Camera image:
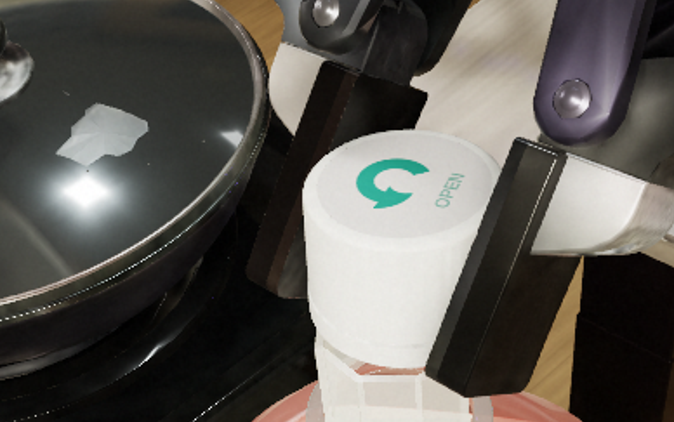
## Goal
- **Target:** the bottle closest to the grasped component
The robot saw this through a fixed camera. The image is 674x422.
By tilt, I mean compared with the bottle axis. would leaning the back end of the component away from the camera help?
no

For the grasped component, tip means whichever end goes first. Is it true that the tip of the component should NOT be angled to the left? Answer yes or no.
yes

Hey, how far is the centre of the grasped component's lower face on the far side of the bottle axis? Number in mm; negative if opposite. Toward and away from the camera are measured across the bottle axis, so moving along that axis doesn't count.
1.3
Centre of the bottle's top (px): (391, 325)
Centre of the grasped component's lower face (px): (406, 299)
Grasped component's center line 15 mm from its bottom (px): (404, 226)
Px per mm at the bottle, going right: 6.2
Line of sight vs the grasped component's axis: 49 degrees
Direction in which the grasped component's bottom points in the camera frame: [0.12, 0.73, 0.68]
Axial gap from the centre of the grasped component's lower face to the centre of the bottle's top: 4.3 mm
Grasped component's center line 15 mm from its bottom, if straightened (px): (402, 230)
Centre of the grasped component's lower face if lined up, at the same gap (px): (390, 306)
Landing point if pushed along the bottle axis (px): (407, 318)
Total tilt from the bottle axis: 4 degrees
